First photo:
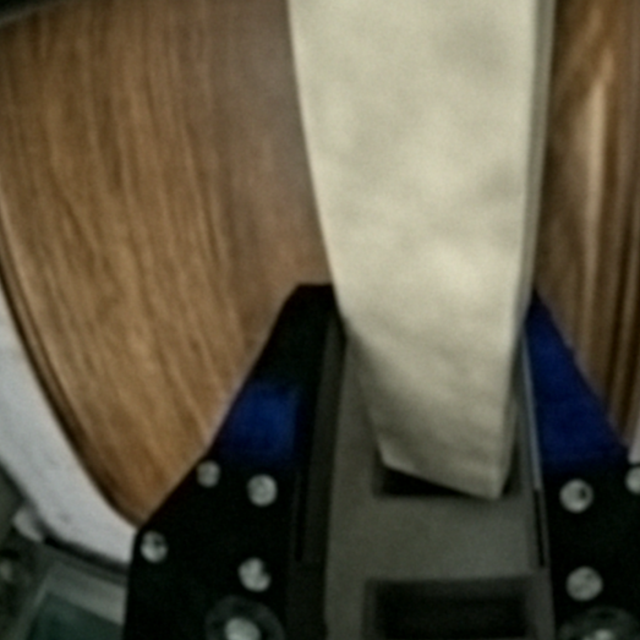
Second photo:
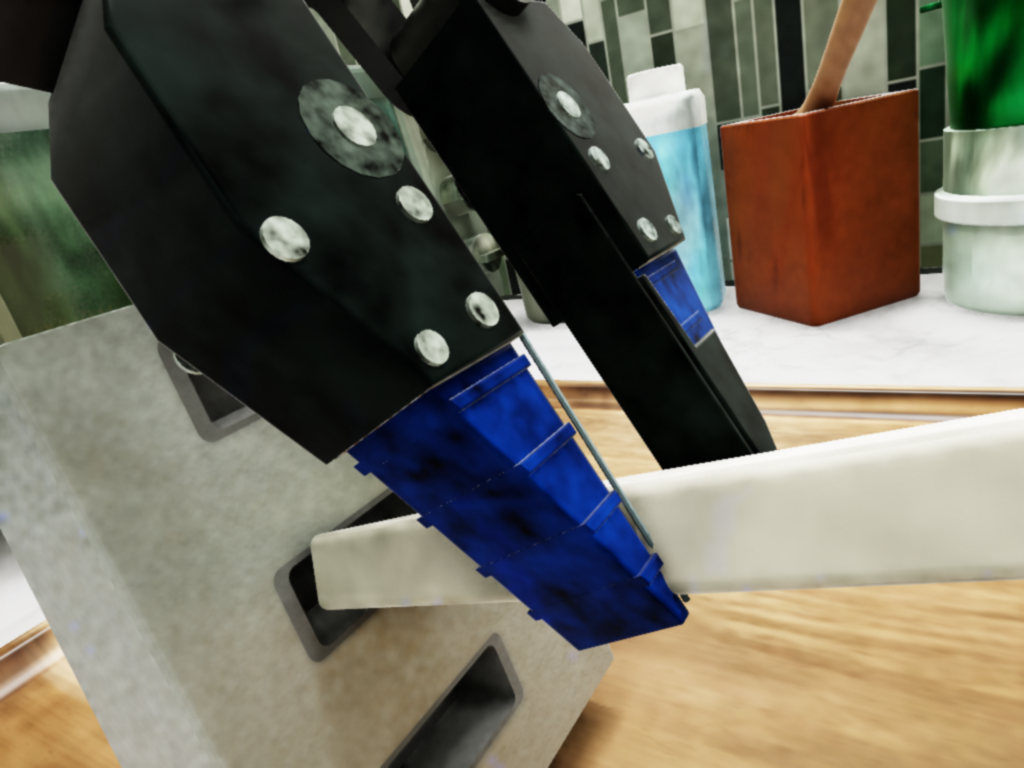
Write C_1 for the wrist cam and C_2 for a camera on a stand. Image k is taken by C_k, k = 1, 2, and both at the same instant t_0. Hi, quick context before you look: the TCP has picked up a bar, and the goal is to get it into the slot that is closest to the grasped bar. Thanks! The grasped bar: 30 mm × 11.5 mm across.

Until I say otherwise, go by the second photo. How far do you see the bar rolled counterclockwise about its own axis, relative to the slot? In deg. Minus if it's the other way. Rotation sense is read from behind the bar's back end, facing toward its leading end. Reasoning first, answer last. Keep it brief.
Across its leading end, its midline runs from (381, 520) to (392, 588)
Matched to the slot, that would run from (371, 525) to (401, 583)
So it's rolled about 22° clockwise
=> -22

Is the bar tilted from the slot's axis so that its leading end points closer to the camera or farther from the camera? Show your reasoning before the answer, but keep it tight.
Leading end at (386, 554)
50 mm back along its center line: (637, 524)
If it were straight, that would be at (649, 547)
The difference has a component of 9.1 px closer to the camera
At about 3.88 px/mm, that's 9.1 / 3.88 = 2.3 mm
Its back end leans asin(2.3 / 50) = 3° that way, so its leading end points farther from the camera
=> farther

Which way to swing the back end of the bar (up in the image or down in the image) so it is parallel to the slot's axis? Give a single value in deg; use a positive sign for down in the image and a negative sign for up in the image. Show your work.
Leading end at (386, 554)
50 mm back along its center line: (637, 524)
If it were straight, that would be at (649, 547)
The difference has a component of 23.0 px up in the image
At about 8.15 px/mm, that's 23.0 / 8.15 = 2.8 mm
Its back end leans asin(2.8 / 50) = 3° that way, so its leading end points down in the image
=> 3

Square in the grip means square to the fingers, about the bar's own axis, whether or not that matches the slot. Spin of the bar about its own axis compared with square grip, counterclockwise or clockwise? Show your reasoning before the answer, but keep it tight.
Across its leading end, its midline runs from (381, 520) to (392, 588)
Square in the fingers, that would run from (372, 525) to (400, 583)
So it's rolled about 21° clockwise
=> clockwise

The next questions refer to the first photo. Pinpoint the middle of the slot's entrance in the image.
(446, 471)

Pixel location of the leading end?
(446, 465)

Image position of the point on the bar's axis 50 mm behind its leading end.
(434, 340)

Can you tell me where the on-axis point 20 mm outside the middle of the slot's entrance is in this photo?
(441, 429)

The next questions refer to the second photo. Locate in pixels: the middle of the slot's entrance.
(375, 553)

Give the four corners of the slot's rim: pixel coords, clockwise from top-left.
(285, 572), (419, 472), (447, 537), (323, 651)

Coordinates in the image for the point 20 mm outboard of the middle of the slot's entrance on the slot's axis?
(460, 550)

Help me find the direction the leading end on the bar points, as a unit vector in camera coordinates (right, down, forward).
[-0.74, 0.23, 0.63]

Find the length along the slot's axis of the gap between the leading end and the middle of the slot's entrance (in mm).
2.8 mm

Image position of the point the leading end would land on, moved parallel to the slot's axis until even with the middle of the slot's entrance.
(375, 554)

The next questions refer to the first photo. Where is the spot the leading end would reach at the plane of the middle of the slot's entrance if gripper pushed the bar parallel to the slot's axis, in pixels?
(447, 471)

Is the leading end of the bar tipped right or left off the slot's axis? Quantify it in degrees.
0°

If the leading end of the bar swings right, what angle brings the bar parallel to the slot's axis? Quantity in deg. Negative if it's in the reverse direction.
0
